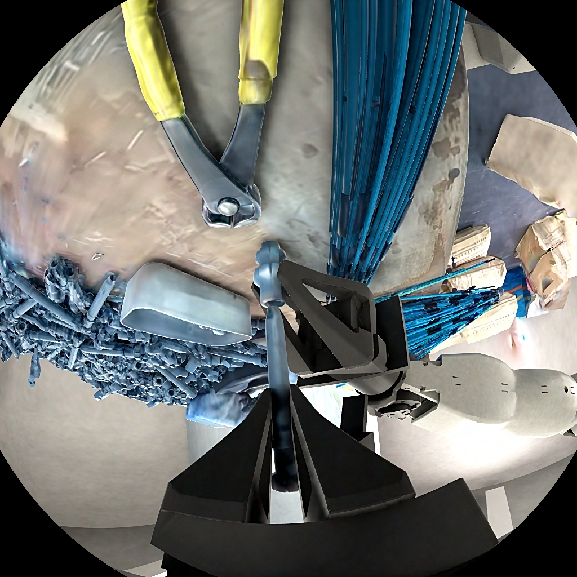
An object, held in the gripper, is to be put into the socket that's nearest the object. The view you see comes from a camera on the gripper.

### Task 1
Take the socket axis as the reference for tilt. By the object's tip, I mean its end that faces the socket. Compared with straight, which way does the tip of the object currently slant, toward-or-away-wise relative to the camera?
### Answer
Away from the camera
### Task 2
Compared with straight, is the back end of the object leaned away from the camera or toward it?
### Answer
Toward the camera
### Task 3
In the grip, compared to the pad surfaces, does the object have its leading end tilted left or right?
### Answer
Left
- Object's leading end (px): [273, 308]
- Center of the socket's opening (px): [273, 303]
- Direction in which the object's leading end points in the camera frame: [-0.10, -0.86, 0.50]
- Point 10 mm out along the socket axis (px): [274, 319]
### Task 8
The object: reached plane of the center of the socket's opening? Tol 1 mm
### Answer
No
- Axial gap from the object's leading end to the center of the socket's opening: 4 mm
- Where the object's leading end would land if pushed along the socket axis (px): [272, 302]
